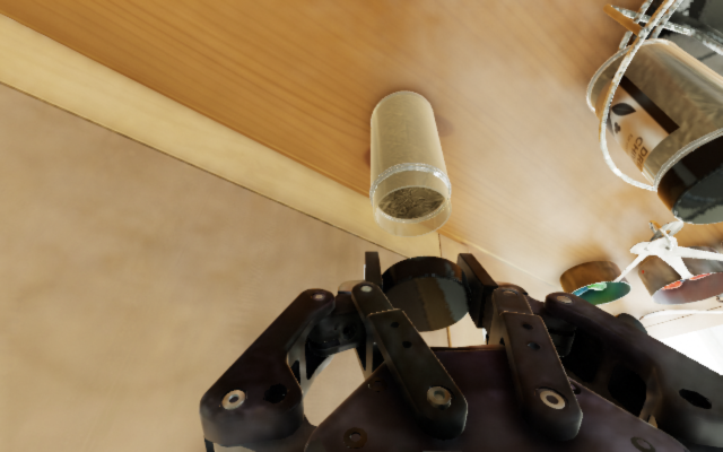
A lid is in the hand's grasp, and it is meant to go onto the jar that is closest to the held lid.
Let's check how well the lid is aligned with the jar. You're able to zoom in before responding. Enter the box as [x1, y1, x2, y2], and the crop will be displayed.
[310, 130, 550, 370]
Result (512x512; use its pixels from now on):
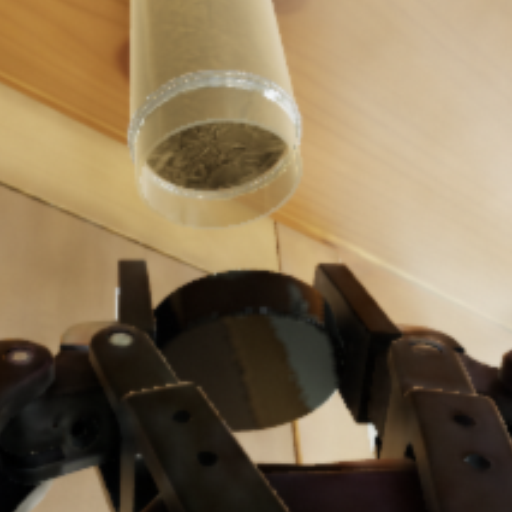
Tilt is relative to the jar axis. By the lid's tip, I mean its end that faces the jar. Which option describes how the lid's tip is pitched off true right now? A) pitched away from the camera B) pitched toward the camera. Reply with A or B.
A
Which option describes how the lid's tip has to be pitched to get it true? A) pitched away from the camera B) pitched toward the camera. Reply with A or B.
B
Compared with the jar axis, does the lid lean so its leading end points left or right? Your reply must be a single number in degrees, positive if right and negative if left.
-2.7
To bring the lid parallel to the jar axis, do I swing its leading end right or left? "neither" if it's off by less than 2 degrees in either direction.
Right
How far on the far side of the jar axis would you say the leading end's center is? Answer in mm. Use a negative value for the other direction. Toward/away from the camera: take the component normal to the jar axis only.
22.6
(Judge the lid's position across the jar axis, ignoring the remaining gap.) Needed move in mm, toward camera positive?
22.6 mm
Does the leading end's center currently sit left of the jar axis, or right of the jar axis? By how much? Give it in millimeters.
Right, 0.7 mm
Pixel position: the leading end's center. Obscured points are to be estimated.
(237, 335)
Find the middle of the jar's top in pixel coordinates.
(217, 179)
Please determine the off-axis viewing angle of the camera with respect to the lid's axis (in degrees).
51.4 degrees
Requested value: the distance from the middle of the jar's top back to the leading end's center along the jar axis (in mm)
30.2 mm
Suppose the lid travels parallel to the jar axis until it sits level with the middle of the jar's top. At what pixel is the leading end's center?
(226, 234)
